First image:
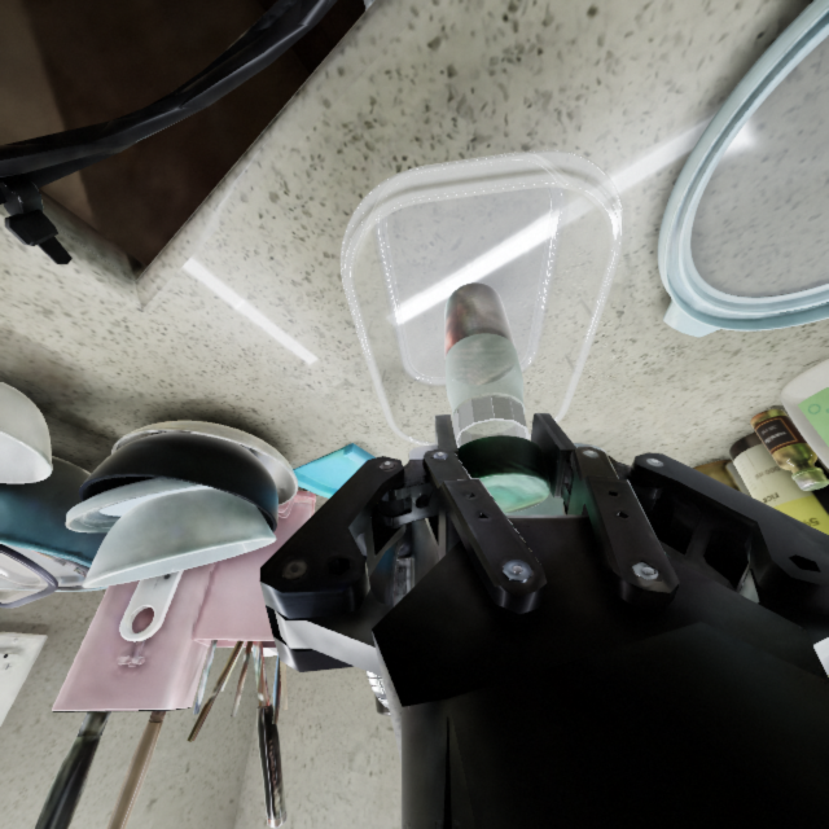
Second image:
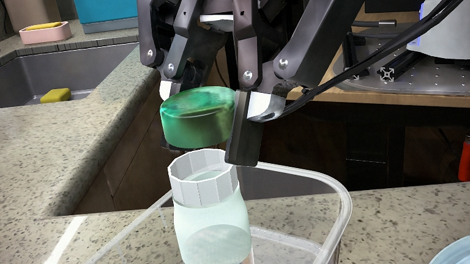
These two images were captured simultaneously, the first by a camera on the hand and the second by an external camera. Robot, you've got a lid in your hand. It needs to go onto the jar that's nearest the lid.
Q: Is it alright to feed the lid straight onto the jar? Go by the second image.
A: No. Shift the lid 4.6 mm to the left and 7.1 mm nearer to the camera. Then guide it straight on.
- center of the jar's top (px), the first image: x=491, y=440
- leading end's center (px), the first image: x=495, y=460
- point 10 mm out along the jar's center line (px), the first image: x=494, y=457
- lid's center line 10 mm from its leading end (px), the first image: x=498, y=480
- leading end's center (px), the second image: x=203, y=130
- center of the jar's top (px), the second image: x=201, y=164
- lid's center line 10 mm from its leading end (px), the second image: x=200, y=112
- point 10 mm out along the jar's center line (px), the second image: x=198, y=147
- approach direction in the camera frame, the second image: [0.13, 0.90, 0.42]
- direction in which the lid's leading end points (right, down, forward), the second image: [0.13, 0.90, 0.42]
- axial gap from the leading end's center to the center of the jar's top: 16.2 mm
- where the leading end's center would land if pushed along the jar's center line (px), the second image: x=208, y=156
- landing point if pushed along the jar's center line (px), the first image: x=490, y=430
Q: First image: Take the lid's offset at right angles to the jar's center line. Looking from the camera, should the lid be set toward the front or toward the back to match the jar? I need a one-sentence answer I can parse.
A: It should be set toward the back.
